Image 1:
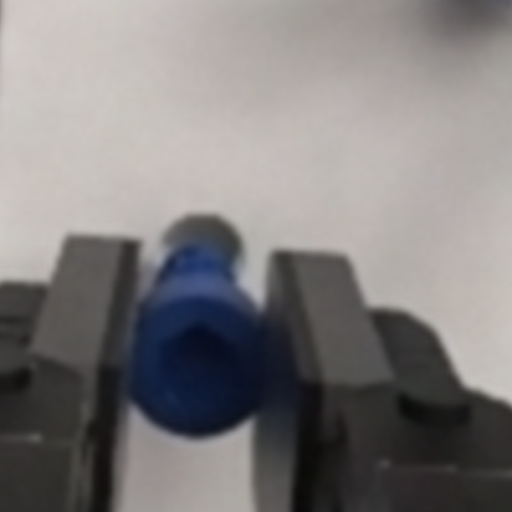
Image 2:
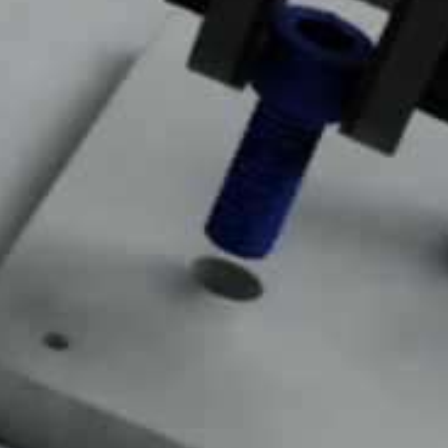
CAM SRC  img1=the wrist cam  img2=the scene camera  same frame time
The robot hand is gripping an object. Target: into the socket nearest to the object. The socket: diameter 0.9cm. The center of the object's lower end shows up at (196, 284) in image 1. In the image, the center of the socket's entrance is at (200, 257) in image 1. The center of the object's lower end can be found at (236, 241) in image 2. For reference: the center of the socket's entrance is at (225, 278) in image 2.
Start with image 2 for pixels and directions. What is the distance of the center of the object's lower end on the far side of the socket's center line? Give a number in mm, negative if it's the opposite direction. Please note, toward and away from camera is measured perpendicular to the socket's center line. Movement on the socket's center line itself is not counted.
-1.6
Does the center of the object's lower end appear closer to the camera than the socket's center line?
Yes
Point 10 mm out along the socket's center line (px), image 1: (200, 278)
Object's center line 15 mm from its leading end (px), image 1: (197, 325)
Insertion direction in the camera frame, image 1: [0.02, -0.06, 1.00]
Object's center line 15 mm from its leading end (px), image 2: (282, 133)
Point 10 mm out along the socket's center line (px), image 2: (255, 206)
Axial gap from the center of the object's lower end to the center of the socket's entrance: 5.8 mm
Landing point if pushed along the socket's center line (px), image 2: (220, 282)
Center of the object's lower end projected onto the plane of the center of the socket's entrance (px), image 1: (196, 271)
